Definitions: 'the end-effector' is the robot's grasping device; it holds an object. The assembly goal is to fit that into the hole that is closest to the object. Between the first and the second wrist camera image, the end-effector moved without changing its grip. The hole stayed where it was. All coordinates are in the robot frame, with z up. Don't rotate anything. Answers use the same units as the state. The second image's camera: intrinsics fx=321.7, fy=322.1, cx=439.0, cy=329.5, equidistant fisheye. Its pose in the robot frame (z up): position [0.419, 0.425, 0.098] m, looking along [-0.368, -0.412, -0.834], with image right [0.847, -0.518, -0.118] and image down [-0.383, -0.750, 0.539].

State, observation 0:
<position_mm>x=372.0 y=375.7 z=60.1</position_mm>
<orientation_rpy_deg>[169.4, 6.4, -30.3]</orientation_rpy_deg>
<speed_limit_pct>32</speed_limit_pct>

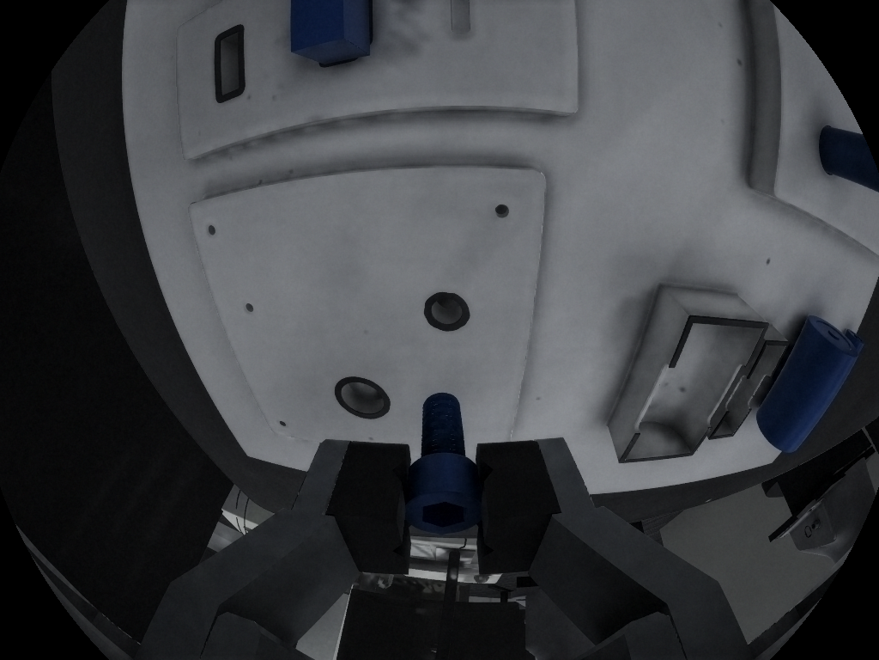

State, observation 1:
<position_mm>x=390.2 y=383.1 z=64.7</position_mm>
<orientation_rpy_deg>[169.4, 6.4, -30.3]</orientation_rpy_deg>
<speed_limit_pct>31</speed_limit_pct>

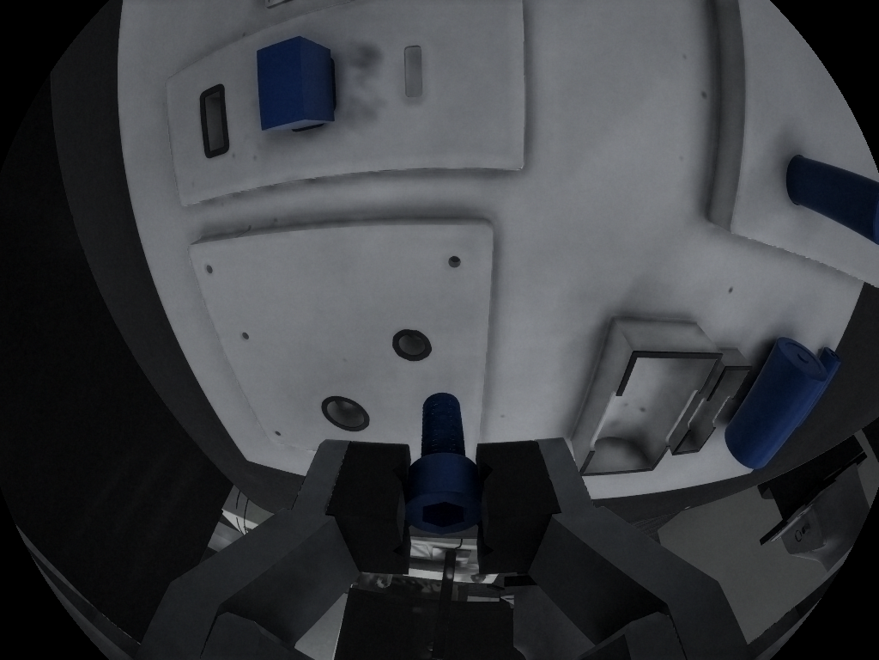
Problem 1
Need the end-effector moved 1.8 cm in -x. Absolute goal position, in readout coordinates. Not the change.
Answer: x=372.2 y=383.1 z=64.7
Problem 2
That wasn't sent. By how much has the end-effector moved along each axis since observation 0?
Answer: x=18.2 y=7.4 z=4.6
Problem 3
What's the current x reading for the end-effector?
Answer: 390.2 mm
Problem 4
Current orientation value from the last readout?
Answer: [169.4, 6.4, -30.3]
